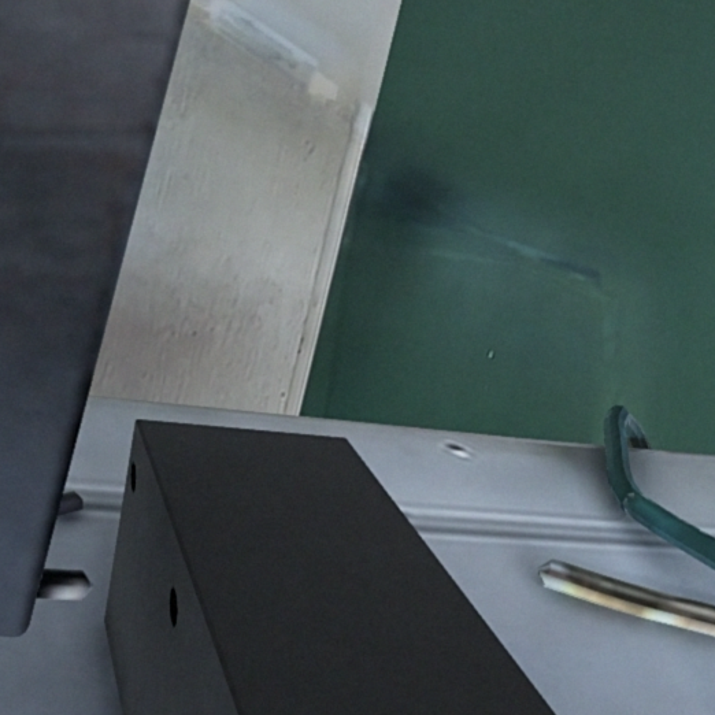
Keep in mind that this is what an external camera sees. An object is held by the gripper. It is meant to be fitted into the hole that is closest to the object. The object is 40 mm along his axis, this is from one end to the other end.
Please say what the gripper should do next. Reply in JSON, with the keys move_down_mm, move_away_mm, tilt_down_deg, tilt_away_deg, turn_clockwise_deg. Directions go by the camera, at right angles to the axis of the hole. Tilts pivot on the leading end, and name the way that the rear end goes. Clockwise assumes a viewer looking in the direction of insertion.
{"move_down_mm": 2.1, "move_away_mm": -3.5, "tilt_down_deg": 2, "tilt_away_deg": 0, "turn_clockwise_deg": 0}
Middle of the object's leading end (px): [94, 586]
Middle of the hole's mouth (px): [173, 606]
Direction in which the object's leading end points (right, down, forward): [0.93, 0.13, 0.35]
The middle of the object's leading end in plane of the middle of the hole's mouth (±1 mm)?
No
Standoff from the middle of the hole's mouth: 9.2 mm
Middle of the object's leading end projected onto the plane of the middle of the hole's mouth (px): [168, 589]
